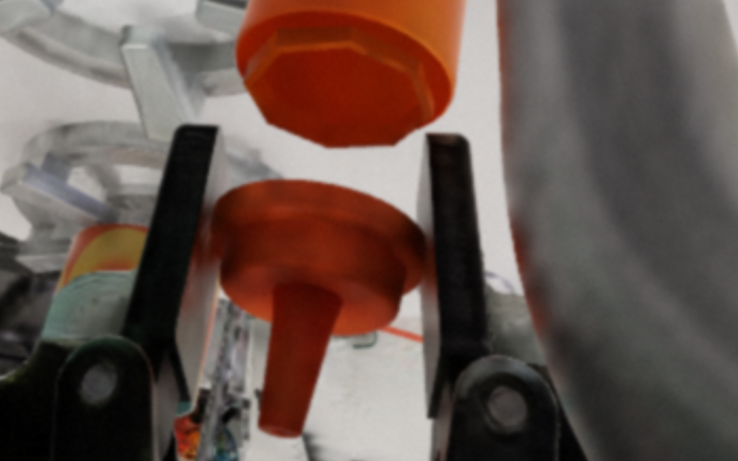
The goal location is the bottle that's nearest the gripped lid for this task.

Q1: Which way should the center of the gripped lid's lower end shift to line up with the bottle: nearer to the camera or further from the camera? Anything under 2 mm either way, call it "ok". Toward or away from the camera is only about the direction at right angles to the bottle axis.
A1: Nearer
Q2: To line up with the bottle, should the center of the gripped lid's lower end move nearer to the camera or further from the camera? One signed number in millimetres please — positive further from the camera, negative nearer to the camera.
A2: -18
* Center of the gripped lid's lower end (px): (318, 231)
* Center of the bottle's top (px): (336, 100)
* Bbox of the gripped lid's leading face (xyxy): [212, 174, 428, 278]
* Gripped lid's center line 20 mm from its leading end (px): (301, 355)
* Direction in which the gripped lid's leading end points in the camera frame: [0.15, -0.77, 0.62]
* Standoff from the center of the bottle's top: 13 mm
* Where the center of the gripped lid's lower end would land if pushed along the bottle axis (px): (329, 159)
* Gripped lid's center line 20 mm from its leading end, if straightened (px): (300, 355)
